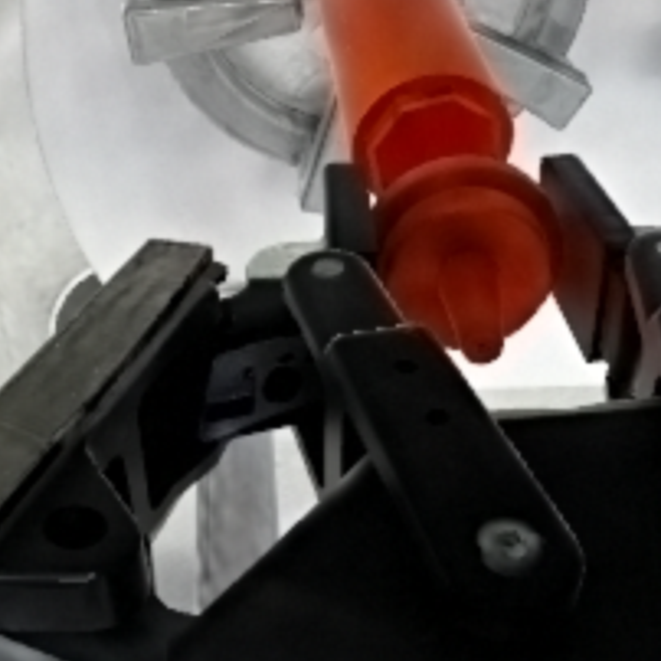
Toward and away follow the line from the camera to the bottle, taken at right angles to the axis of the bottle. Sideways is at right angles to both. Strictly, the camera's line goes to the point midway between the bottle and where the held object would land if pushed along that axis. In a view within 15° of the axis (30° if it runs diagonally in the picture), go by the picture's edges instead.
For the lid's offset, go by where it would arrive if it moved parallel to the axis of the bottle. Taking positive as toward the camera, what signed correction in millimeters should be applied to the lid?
-4.0 mm
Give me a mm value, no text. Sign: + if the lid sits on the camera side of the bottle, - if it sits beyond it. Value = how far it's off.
4.0
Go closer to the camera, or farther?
Farther.
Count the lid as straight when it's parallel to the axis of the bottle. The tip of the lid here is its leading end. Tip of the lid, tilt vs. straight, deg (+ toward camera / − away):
-12°
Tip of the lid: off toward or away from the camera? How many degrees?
Away, 12°
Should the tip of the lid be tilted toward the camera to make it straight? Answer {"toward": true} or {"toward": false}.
{"toward": true}
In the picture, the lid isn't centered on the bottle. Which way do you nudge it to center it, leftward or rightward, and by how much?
Rightward, 1.8 mm
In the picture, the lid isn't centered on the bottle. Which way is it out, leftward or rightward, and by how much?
Leftward, 1.8 mm
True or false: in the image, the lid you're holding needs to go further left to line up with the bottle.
False
